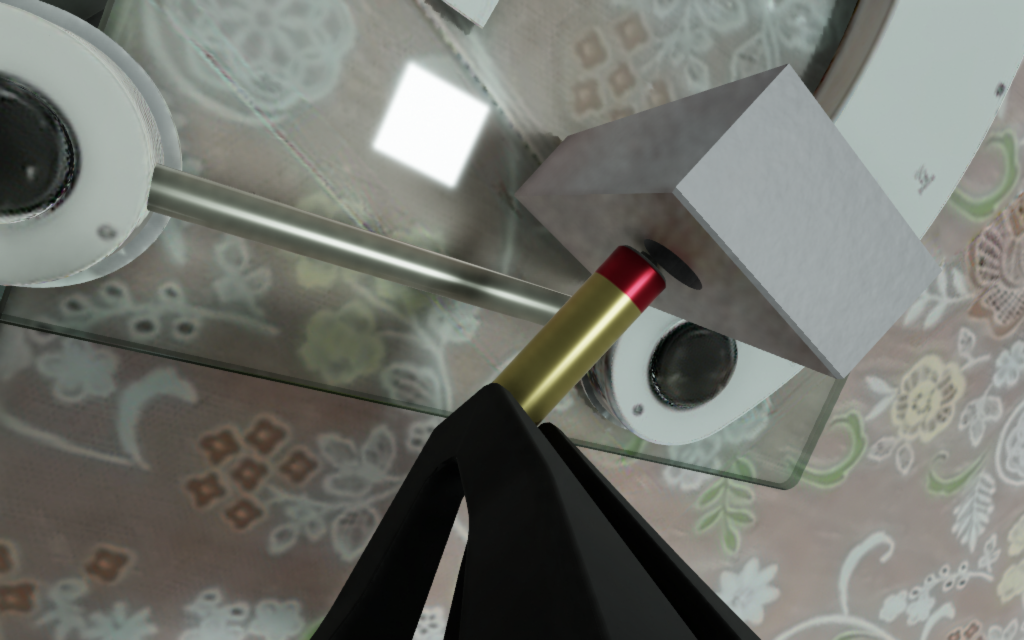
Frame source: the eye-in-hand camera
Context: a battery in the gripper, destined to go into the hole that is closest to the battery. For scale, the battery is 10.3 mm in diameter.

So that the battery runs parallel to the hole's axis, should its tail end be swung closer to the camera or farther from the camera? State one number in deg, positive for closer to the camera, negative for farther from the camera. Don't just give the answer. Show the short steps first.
If it were straight, the battery would be seen about 77° from end-on
It's seen about 78° from end-on
Its tail end leans 78 - 77 = 1° farther from the camera, so its leading end points closer to the camera
=> 1
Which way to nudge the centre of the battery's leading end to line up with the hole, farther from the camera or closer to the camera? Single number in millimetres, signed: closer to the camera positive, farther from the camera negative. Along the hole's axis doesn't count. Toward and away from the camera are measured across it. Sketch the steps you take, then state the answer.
Leading end at [649, 258], hole at [672, 264]
Gap along the axis ≈ 0.5 mm
Pushed straight in, it lands at [651, 256]
Its miss has a component of 6.9 px farther from the camera
Scale that way ≈ 1.53 px/mm
Offset = 6.9 / 1.53 = 4.5 mm
=> 4.5
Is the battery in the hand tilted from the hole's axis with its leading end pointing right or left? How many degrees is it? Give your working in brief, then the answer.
Leading end at [649, 258]
30 mm back along its center line: [525, 392]
If it were straight, that would be at [525, 393]
The difference has a component of 1.2 px left
At about 6.13 px/mm, that's 1.2 / 6.13 = 0.2 mm
Its tail end leans asin(0.2 / 30) = 0° that way
=> 0°
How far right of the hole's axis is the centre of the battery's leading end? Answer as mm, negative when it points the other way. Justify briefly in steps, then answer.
Leading end at [649, 258], hole at [672, 264]
Gap along the axis ≈ 0.5 mm
Pushed straight in, it lands at [651, 256]
Its miss has a component of 20.9 px left
Scale that way ≈ 6.3 px/mm
Offset = 20.9 / 6.3 = 3.3 mm
=> -3.3
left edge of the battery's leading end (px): [628, 239]
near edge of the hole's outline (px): [679, 257]
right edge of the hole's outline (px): [700, 289]
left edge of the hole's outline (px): [644, 240]
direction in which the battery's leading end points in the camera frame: [0.68, -0.73, -0.01]
